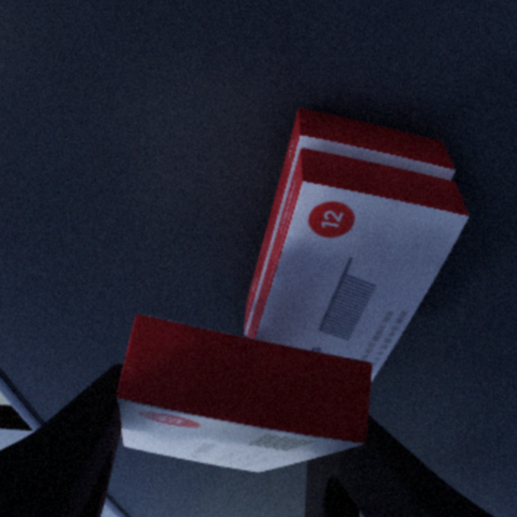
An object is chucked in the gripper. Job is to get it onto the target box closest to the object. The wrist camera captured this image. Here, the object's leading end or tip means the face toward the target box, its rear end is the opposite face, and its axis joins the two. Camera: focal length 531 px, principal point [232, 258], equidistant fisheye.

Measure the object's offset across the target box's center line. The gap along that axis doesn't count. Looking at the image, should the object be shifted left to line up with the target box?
No
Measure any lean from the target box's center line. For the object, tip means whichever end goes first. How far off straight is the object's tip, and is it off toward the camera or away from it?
18°, toward the camera
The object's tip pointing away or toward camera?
toward
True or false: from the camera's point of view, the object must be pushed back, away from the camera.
True
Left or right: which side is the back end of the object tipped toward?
Left
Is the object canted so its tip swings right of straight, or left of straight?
Right
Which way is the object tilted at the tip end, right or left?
Right
